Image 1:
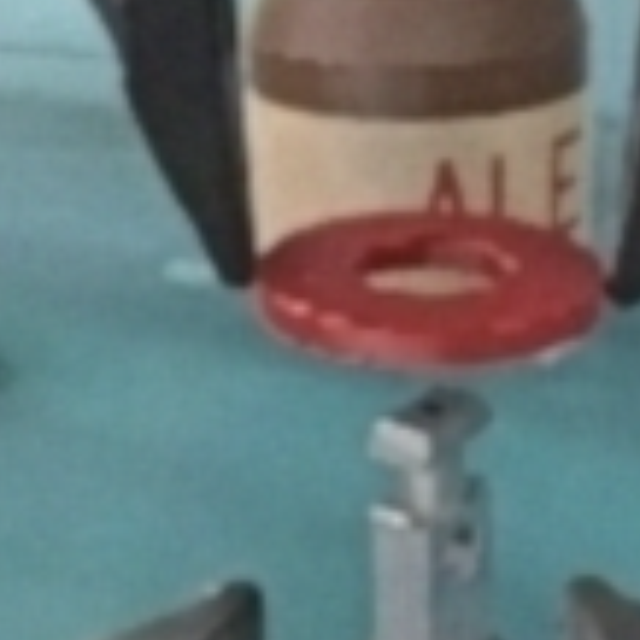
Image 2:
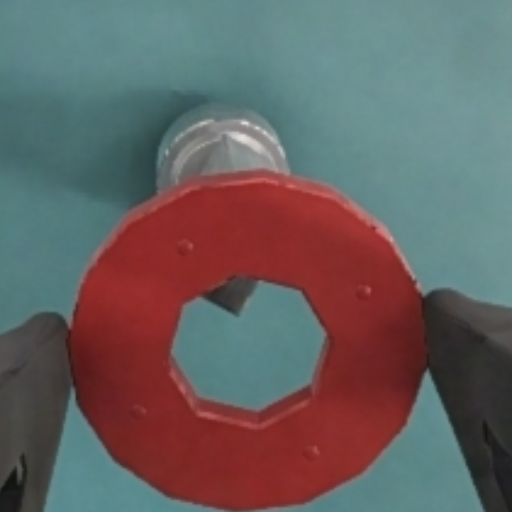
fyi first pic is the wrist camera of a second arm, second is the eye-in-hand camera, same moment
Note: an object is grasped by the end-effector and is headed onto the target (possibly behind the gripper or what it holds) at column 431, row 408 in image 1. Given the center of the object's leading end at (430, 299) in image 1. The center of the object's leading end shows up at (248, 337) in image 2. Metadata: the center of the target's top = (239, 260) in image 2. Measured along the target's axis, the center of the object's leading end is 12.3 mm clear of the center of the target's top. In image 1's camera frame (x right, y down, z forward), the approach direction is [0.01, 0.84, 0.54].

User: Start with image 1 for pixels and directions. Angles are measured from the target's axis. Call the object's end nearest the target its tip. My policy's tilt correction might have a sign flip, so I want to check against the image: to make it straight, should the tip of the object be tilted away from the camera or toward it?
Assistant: The tip should be tilted away from the camera.

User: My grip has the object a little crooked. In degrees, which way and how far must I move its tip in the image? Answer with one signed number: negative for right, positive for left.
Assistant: -2°

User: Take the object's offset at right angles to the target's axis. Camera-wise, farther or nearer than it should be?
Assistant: Farther

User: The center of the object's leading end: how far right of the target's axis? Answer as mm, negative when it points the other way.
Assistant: 0
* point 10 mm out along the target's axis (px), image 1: (430, 335)
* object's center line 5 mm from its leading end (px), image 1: (431, 261)
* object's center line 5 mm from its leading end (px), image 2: (249, 353)
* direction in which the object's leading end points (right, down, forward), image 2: [-0.05, -0.28, 0.96]
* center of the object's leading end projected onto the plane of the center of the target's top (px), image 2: (241, 303)
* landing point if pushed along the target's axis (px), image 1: (432, 387)
